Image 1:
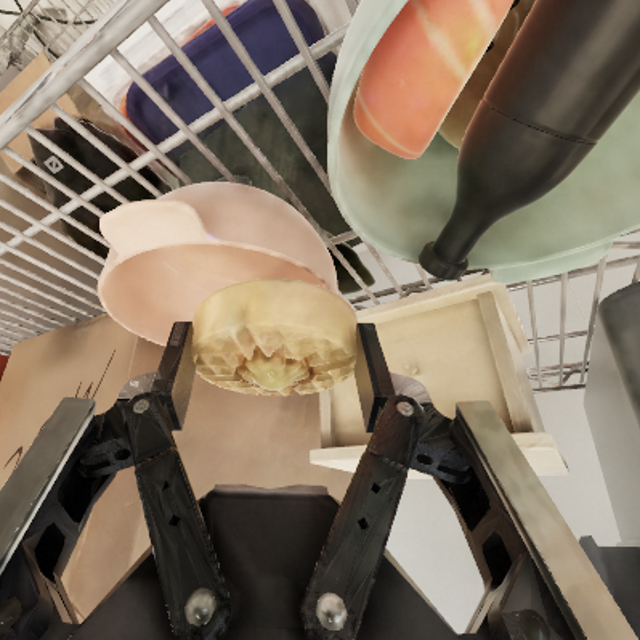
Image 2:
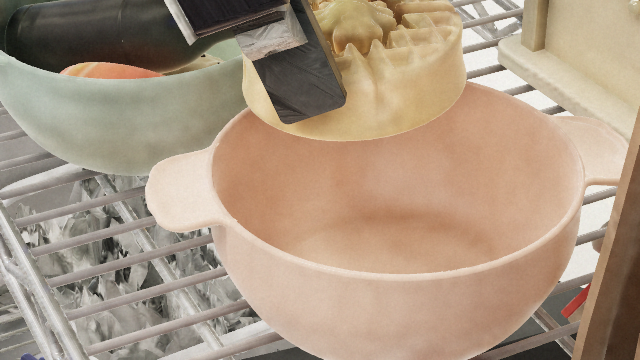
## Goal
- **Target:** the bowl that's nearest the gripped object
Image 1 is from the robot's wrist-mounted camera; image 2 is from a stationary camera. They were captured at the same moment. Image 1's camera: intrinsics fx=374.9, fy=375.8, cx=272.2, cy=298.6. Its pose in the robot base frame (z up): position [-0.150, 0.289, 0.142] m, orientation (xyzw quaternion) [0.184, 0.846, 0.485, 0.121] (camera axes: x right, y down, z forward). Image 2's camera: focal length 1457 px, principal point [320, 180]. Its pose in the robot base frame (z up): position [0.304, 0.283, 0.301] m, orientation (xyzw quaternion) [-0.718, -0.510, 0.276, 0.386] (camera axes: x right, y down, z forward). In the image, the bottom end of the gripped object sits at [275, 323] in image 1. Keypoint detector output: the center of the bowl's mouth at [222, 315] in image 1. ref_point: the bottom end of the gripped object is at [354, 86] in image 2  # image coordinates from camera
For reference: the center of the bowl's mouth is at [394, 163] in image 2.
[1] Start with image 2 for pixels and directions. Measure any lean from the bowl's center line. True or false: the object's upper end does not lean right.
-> true

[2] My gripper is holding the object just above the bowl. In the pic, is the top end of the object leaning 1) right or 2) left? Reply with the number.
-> 2

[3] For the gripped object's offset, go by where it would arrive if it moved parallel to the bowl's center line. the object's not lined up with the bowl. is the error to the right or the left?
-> to the left

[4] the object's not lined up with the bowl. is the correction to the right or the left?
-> to the right

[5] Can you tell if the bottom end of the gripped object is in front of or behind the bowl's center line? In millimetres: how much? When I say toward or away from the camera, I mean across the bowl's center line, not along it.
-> Behind, 28.1 mm

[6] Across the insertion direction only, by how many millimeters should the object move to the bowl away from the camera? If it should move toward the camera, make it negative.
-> -28.1 mm
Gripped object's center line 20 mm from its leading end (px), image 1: [273, 363]
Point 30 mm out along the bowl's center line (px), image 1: [216, 371]
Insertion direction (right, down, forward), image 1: [0.03, -0.87, 0.50]
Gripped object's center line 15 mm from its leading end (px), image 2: [351, 45]
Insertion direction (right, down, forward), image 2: [0.00, 0.84, 0.55]
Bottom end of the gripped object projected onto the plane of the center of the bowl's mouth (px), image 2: [354, 116]
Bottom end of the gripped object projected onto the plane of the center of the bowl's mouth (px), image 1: [275, 301]

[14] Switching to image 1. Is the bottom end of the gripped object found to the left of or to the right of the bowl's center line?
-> Right

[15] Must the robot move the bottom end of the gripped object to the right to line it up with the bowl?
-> No
